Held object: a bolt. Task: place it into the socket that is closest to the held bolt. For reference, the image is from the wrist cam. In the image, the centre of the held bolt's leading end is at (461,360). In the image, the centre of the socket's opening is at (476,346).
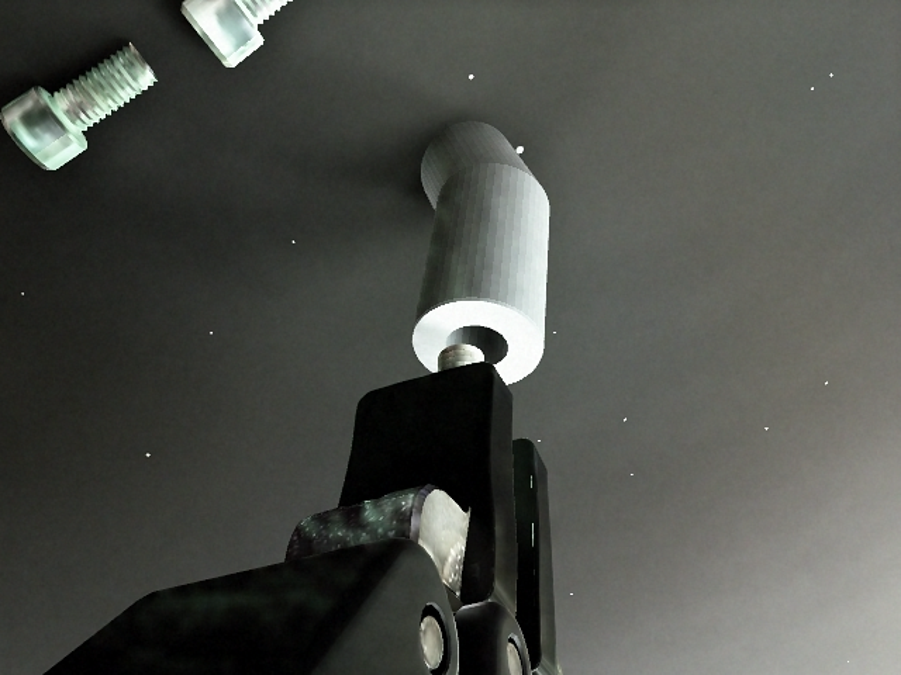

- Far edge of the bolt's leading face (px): (459,375)
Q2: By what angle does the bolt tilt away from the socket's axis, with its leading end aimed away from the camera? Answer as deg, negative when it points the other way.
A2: 2.4
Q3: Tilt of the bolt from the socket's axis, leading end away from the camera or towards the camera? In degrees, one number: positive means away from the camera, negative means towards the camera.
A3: 2.4
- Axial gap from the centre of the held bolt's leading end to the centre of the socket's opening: 5.0 mm
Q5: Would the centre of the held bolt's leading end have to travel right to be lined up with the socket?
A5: Yes
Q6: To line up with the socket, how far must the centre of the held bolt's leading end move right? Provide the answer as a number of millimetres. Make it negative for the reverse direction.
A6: 2.3
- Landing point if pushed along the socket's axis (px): (464,337)
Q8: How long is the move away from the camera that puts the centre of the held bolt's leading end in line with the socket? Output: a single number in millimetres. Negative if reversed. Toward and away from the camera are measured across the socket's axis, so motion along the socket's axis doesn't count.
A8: 2.0
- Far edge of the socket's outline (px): (474,366)
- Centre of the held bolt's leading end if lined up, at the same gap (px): (474,369)
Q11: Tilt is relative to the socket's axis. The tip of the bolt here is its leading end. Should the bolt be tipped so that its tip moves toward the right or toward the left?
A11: Its tip should move toward the right.
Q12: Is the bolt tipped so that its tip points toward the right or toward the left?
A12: Its tip points toward the left.
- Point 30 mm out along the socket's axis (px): (458,504)
